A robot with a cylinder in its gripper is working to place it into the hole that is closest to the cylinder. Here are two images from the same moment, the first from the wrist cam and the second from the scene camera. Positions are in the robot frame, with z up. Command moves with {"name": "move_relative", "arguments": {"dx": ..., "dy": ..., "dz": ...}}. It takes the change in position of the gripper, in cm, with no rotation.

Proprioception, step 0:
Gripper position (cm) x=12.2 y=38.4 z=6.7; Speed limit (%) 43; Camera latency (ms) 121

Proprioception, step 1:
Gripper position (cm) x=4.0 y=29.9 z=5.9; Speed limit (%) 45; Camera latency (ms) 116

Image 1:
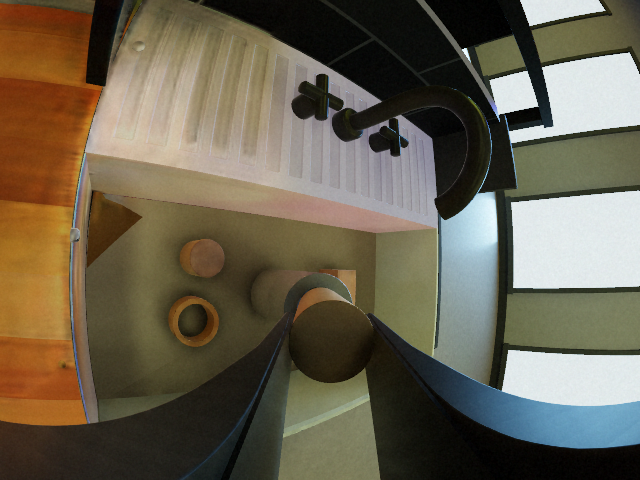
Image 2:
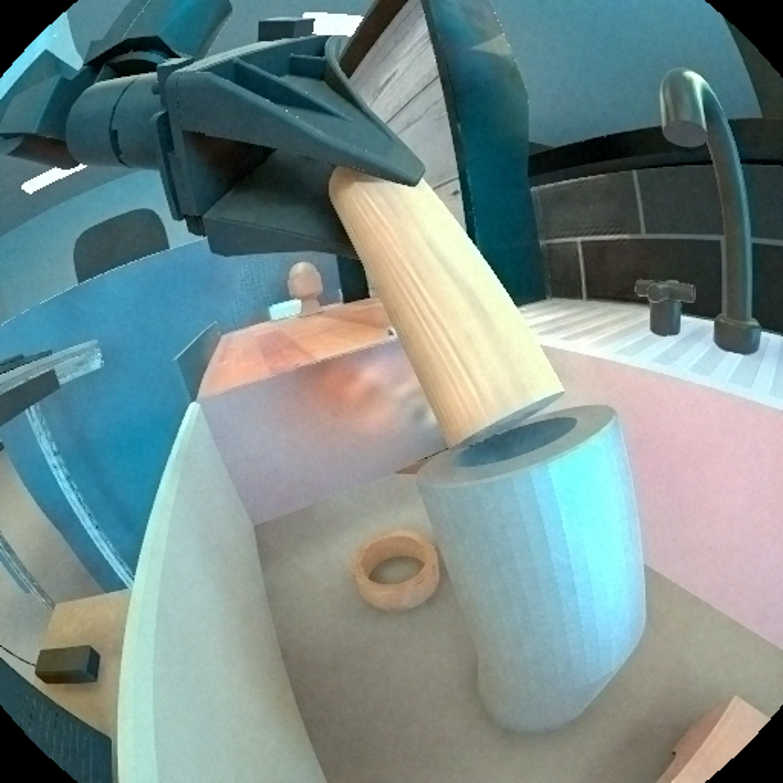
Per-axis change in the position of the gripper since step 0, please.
x=-8.2 y=-8.5 z=-0.8
